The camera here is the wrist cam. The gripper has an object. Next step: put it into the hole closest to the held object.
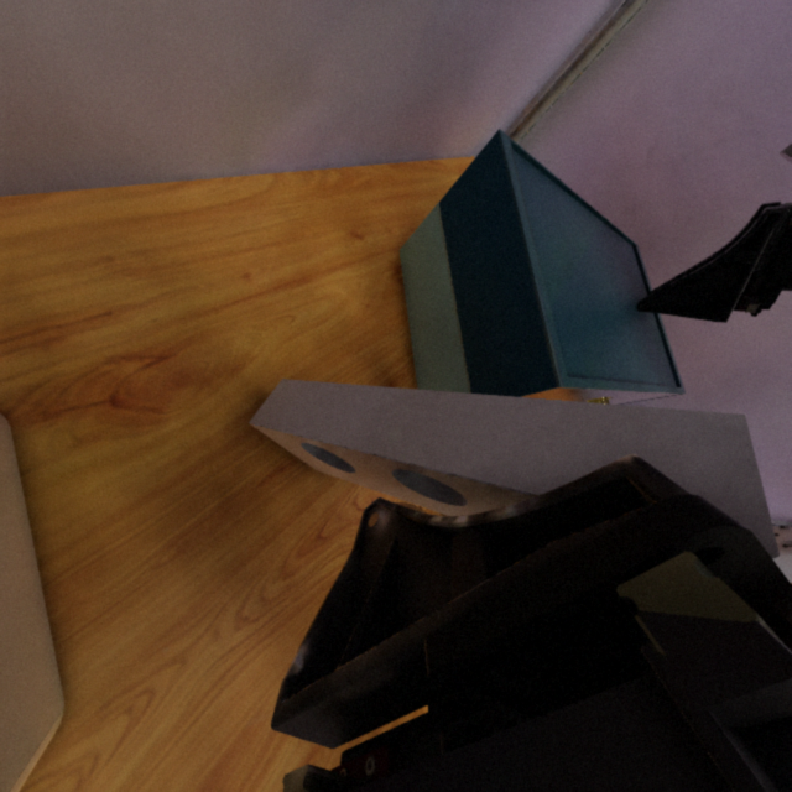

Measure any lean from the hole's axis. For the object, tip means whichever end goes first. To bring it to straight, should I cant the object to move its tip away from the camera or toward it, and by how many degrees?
Tip away from the camera, 4°
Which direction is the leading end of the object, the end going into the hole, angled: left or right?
right
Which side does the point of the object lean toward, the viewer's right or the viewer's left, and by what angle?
The viewer's right, 8°
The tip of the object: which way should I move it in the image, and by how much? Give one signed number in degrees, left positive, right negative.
8°
